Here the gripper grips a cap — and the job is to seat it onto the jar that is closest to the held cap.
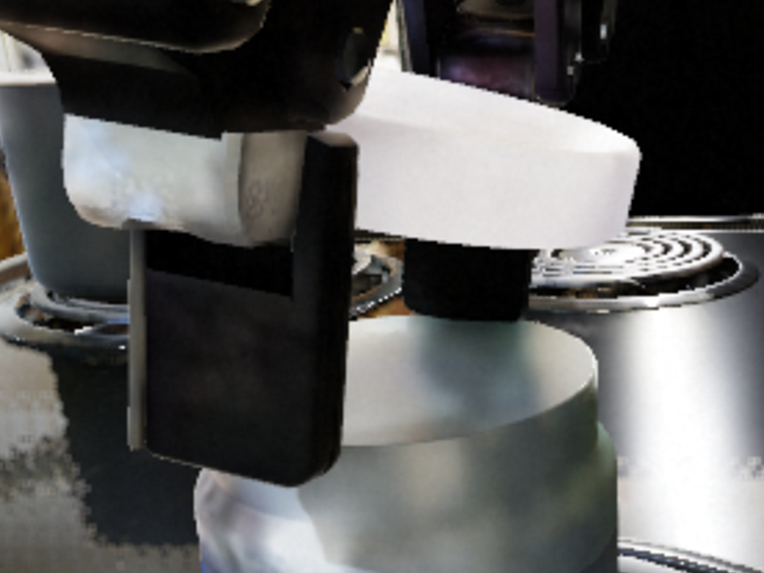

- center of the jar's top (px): (404, 365)
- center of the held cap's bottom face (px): (386, 176)
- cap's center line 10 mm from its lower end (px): (397, 101)
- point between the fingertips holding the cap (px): (373, 410)
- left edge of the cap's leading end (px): (119, 128)
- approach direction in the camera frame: [0.03, 0.95, 0.32]
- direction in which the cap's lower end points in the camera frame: [-0.21, 0.93, 0.31]
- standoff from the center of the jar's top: 29.1 mm
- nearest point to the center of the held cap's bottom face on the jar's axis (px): (387, 170)
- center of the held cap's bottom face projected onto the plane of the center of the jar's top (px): (404, 380)
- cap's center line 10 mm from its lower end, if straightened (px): (379, 99)
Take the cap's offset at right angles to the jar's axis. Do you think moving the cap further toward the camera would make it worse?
Yes
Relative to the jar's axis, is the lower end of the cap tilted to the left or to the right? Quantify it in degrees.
14° left
